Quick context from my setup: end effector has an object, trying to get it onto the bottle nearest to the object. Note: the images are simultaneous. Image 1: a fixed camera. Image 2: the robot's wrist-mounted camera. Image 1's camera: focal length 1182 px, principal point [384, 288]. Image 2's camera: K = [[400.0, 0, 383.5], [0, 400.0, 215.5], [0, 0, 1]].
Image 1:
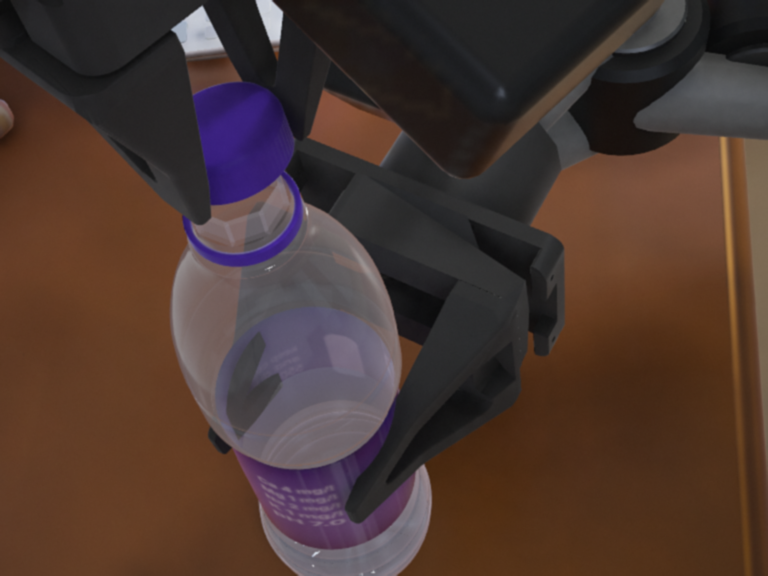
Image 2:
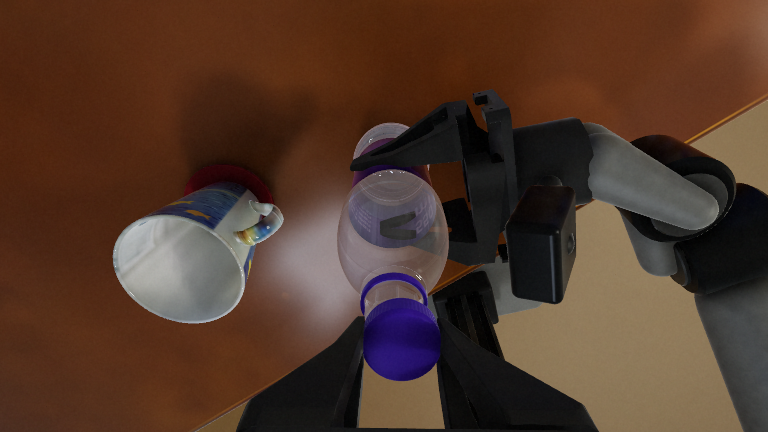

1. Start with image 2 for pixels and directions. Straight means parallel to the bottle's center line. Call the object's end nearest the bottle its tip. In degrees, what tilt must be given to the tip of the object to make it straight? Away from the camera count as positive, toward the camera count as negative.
-12°
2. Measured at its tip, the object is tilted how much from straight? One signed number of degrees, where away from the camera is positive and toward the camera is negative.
+12°
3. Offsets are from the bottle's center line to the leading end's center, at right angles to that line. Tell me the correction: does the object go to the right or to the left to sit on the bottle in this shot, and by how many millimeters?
To the left, 3 millimeters
